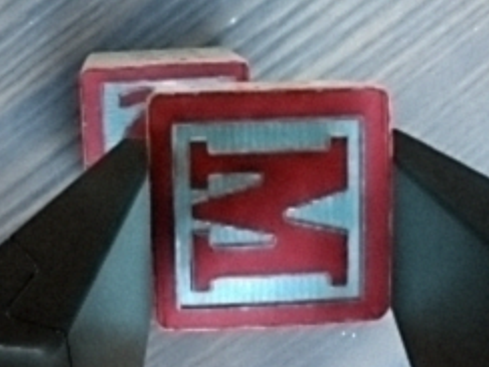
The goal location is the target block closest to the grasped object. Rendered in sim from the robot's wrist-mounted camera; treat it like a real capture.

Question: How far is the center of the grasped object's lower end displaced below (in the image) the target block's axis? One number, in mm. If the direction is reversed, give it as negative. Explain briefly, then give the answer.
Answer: Leading end at (252, 176), target block at (168, 147)
Gap along the axis ≈ 15.9 mm
Pushed straight on, it lands at (238, 156)
Its miss has a component of 9.5 px toward the bottom of the picture
Scale that way ≈ 5.55 px/mm
Offset = 9.5 / 5.55 = 1.7 mm
Answer: 1.7

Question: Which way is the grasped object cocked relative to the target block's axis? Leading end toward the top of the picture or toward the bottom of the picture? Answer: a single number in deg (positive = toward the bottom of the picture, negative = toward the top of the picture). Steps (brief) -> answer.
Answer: Leading end at (252, 176)
20 mm back along its center line: (265, 198)
If it were straight, that would be at (276, 211)
The difference has a component of 13.4 px toward the top of the picture
At about 7.2 px/mm, that's 13.4 / 7.2 = 1.9 mm
Its rear end leans asin(1.9 / 20) = 5° that way, so its leading end points toward the bottom of the picture
Answer: 5

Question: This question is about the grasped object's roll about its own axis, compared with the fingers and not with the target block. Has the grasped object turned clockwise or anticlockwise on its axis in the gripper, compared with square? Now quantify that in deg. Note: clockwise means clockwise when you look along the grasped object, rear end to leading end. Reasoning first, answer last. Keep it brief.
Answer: Across its leading end, its midline runs from (158, 179) to (345, 173)
Square in the fingers, that would run from (158, 180) to (345, 172)
So it's rolled about 0°
Answer: 0°

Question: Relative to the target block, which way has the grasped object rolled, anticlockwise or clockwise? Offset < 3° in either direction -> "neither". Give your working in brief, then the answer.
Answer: Across its leading end, its midline runs from (158, 179) to (345, 173)
Matched to the target block, that would run from (158, 181) to (345, 171)
So it's rolled about 1° clockwise
Answer: neither

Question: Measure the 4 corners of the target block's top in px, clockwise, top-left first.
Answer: (77, 66), (251, 57), (255, 224), (88, 234)

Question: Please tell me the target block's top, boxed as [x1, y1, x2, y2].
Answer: [77, 57, 255, 234]

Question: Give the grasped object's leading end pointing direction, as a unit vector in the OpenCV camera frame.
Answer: [0.00, -0.03, 1.00]

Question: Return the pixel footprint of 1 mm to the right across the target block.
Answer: 5.7
